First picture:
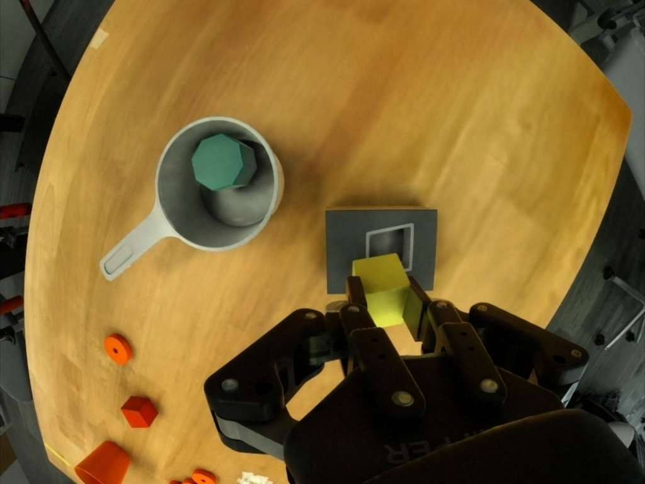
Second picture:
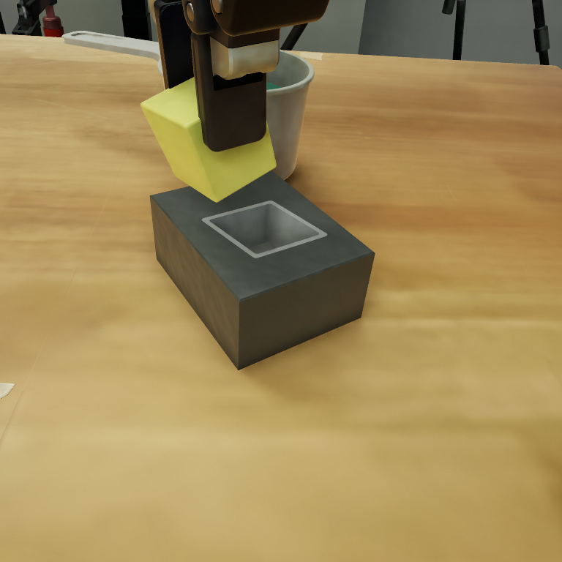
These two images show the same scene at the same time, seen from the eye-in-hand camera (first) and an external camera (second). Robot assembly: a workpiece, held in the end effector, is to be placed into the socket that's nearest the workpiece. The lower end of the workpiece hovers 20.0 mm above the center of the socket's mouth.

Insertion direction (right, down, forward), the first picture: [0.03, -0.19, 0.98]
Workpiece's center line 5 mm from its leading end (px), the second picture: (221, 162)
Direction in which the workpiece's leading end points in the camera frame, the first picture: [0.00, -0.51, 0.86]
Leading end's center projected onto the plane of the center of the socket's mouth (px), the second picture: (225, 216)
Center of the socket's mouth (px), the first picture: (389, 251)
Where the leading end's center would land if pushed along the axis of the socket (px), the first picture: (369, 265)
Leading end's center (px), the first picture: (373, 274)
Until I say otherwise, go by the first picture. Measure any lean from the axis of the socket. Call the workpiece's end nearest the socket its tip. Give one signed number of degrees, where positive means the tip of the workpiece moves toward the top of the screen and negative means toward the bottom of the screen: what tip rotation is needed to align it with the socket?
-20
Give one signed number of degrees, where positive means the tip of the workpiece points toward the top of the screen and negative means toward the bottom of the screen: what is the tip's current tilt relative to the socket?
20
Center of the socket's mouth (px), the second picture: (264, 227)
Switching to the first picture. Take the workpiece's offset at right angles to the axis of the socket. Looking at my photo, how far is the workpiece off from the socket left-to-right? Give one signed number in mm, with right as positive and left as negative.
-14 mm
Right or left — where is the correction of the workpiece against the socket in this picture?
Right
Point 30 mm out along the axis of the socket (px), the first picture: (399, 262)
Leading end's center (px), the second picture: (225, 172)
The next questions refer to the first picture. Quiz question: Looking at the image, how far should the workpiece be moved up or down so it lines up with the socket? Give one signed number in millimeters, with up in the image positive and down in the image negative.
+10 mm
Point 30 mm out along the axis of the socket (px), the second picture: (267, 158)
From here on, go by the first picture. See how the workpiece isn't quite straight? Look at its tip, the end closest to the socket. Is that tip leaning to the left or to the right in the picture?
Left
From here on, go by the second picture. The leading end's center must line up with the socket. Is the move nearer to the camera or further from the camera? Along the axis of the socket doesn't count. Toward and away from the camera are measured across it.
Nearer
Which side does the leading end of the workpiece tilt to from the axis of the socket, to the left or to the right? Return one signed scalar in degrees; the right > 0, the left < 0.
16
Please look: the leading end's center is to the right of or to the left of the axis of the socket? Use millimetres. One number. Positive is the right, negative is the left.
-16
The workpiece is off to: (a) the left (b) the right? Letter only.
a
